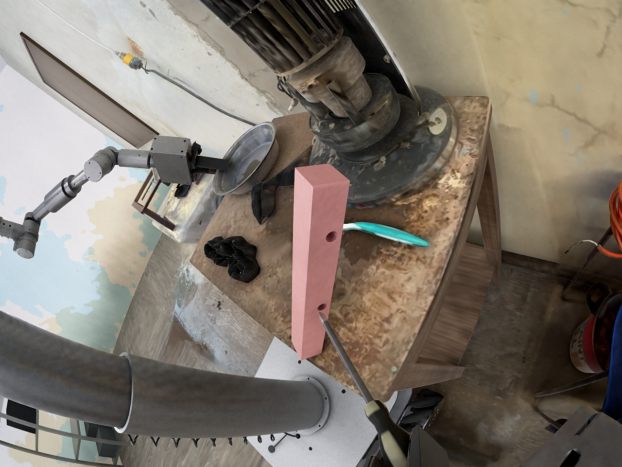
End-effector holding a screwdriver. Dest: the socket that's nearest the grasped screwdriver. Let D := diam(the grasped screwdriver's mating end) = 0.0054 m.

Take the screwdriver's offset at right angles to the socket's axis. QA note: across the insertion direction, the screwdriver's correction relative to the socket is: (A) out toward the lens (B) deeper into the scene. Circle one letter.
B

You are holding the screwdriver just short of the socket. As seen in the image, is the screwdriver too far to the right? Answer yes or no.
No

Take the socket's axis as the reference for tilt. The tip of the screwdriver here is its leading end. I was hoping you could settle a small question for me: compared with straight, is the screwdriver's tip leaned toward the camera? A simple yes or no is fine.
No
